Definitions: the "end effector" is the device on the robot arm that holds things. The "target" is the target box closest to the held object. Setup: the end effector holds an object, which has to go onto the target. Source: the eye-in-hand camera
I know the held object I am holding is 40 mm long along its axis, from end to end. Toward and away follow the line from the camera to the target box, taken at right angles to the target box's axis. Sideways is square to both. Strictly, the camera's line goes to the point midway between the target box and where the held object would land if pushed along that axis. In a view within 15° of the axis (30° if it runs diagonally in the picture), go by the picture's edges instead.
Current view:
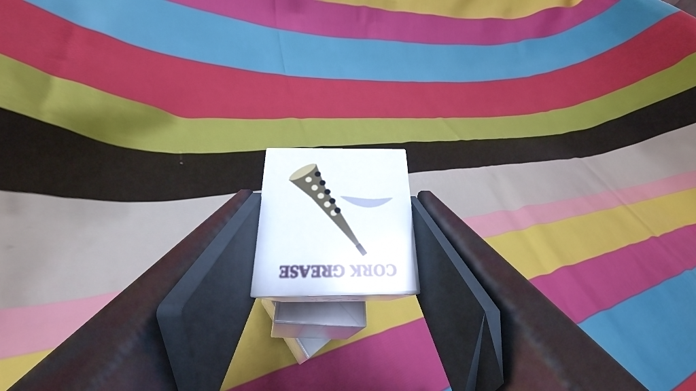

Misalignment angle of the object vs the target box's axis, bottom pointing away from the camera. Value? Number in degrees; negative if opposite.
+17
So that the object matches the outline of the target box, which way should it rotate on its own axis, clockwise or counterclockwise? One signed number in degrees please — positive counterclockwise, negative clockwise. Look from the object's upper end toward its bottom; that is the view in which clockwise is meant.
-2
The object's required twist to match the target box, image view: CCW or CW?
CW
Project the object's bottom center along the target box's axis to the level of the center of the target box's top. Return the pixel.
(322, 272)
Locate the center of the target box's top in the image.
(324, 272)
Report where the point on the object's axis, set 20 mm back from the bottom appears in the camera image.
(336, 232)
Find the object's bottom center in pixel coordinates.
(336, 247)
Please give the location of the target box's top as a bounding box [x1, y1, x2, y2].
[272, 225, 367, 327]
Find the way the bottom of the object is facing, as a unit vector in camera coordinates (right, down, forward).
[-0.04, 0.40, 0.92]
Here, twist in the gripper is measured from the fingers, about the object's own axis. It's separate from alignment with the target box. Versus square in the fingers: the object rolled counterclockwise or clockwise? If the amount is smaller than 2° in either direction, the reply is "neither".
neither
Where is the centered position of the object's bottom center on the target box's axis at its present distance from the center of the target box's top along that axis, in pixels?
(338, 247)
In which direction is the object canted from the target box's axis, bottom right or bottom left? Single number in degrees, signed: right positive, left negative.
+6
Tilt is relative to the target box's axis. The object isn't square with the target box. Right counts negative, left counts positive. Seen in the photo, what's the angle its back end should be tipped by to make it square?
-6°
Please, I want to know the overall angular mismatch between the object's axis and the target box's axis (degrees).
18
